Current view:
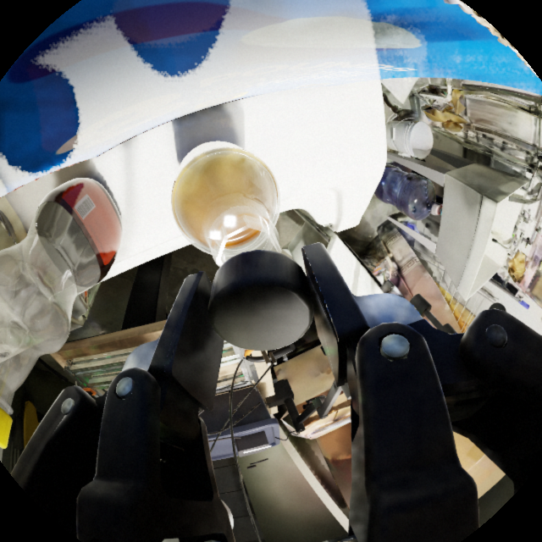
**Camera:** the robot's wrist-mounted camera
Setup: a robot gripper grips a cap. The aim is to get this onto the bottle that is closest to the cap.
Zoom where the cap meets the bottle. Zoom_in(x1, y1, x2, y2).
zoom_in(190, 190, 380, 380)
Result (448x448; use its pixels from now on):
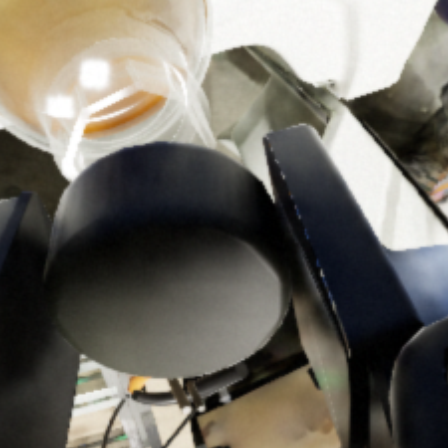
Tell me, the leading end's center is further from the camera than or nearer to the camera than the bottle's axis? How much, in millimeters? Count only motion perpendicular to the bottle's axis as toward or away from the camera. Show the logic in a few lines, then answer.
Leading end at [166, 238], bottle at [140, 154]
Gap along the axis ≈ 17.1 mm
Pushed straight on, it lands at [137, 170]
Its miss has a component of 13.3 px further from the camera
Scale that way ≈ 5.3 px/mm
Offset = 13.3 / 5.3 = 2.5 mm
Final answer: further, 2.5 mm
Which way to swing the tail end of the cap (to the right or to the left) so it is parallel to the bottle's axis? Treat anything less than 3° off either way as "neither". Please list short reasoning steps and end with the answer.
Leading end at [166, 238]
10 mm back along its center line: [167, 292]
If it were straight, that would be at [189, 289]
The difference has a component of 21.0 px to the left
At about 8.39 px/mm, that's 21.0 / 8.39 = 2.5 mm
Its tail end leans asin(2.5 / 10) = 14° that way, so its leading end points to the right
Final answer: right
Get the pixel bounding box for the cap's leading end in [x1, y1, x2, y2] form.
[54, 139, 278, 312]
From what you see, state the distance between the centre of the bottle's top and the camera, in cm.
8.3 cm
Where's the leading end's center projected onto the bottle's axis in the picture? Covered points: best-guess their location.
[171, 220]
